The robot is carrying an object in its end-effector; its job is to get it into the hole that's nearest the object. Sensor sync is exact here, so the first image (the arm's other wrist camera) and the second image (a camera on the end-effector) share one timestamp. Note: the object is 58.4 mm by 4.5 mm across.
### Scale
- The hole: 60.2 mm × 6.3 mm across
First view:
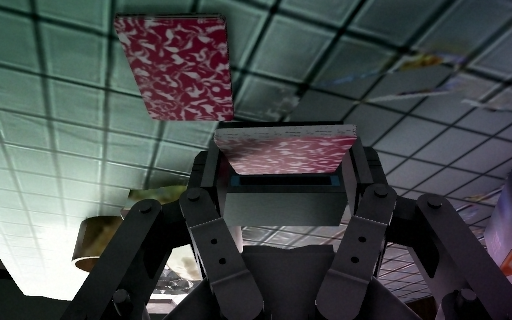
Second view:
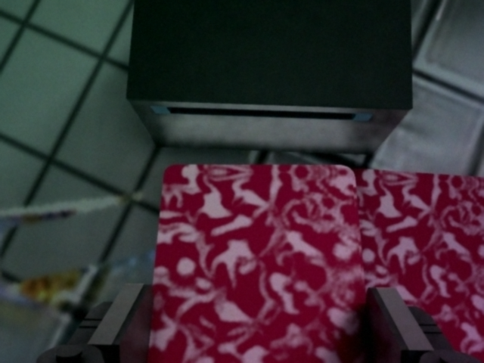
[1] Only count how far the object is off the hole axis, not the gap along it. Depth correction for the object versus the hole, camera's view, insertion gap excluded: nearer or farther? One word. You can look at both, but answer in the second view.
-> farther

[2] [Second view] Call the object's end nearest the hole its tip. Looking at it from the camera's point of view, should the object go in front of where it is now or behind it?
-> behind

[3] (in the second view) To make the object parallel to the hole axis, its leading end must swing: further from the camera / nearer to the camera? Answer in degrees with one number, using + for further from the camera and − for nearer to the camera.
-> -19

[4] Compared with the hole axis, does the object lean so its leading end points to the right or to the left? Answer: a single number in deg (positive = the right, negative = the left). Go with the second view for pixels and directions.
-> -1

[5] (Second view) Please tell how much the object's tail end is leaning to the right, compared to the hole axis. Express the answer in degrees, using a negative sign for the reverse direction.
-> 1

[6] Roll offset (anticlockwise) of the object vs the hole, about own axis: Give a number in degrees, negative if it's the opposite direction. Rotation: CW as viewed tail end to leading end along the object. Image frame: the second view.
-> 1
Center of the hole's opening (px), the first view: [284, 180]
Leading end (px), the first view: [285, 169]
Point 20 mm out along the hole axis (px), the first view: [285, 165]
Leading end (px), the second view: [259, 168]
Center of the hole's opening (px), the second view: [260, 113]
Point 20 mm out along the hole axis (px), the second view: [258, 174]
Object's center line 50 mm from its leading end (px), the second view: [258, 327]
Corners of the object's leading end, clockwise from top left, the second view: [167, 163], [349, 164], [347, 172], [169, 171]
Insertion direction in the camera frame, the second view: [0.04, -0.98, 0.20]
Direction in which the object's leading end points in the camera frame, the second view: [0.02, -0.86, 0.51]
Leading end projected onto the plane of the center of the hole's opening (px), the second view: [261, 111]
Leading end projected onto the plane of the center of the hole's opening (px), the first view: [284, 183]
